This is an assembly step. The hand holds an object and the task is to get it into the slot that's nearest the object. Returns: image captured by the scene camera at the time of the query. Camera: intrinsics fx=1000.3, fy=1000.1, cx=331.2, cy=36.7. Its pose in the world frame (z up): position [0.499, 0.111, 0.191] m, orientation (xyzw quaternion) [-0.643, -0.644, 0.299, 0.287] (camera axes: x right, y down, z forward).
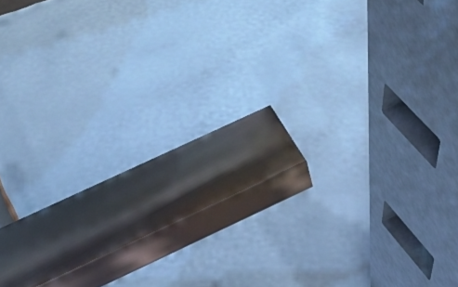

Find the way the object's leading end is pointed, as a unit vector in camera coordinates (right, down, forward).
[0.90, -0.40, 0.16]

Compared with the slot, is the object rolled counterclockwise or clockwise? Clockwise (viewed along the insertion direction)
counterclockwise

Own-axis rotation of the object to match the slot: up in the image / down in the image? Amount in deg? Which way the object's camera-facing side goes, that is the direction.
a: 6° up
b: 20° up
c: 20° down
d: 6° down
d

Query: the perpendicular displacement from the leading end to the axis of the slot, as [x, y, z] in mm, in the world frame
[3.5, 2.1, -4.1]

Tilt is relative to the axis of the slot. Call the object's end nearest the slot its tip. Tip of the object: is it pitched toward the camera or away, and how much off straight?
Toward, 13°

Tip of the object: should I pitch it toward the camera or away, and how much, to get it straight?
Away, 13°

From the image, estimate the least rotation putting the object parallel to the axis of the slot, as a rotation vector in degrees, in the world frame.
[-9, -5, 7]

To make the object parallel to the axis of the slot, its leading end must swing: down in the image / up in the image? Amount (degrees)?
1° down

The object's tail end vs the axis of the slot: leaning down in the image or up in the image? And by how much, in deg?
1° down

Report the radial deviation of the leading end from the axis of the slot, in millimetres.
5.8

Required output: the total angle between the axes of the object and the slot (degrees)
13
